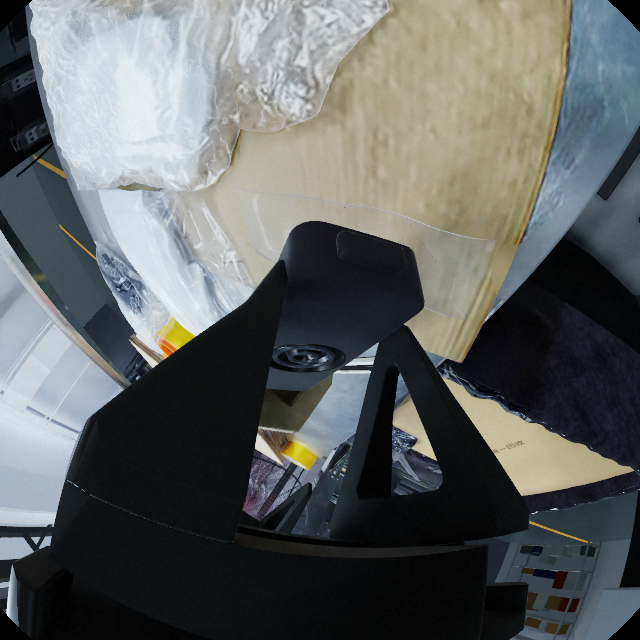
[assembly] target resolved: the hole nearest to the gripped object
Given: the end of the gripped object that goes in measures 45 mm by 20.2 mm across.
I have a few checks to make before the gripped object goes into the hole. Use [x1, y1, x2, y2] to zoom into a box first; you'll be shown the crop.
[170, 200, 430, 460]
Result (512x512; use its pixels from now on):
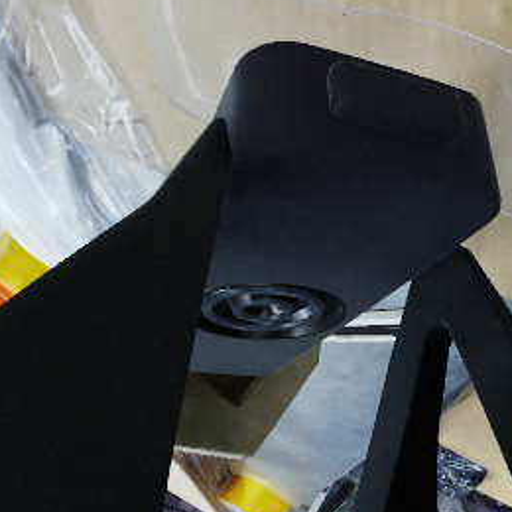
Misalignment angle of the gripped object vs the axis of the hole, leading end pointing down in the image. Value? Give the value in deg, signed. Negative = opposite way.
1
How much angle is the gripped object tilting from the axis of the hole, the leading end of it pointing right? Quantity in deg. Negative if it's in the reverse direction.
0
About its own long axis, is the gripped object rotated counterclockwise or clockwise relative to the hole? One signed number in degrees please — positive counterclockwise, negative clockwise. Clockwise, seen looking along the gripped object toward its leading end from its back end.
35
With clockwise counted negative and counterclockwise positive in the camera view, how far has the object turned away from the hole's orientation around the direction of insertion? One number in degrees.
+35°
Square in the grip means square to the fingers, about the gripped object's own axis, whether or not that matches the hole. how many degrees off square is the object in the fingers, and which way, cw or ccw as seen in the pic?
14° ccw
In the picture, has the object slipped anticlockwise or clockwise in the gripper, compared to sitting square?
anticlockwise
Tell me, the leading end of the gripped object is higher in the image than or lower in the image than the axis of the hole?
lower
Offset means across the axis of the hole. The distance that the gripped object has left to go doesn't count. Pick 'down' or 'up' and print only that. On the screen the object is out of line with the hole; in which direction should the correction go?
up
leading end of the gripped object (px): (204, 343)
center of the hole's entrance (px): (204, 341)
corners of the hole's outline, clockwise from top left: (172, 274), (275, 360), (239, 410), (131, 319)
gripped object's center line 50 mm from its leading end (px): (247, 294)
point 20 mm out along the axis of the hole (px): (218, 326)
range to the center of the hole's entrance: 20.1 cm
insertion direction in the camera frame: [-0.36, 0.39, 0.85]
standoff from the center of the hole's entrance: 7 mm
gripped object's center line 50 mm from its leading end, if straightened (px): (248, 298)
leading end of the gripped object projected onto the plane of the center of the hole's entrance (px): (199, 348)
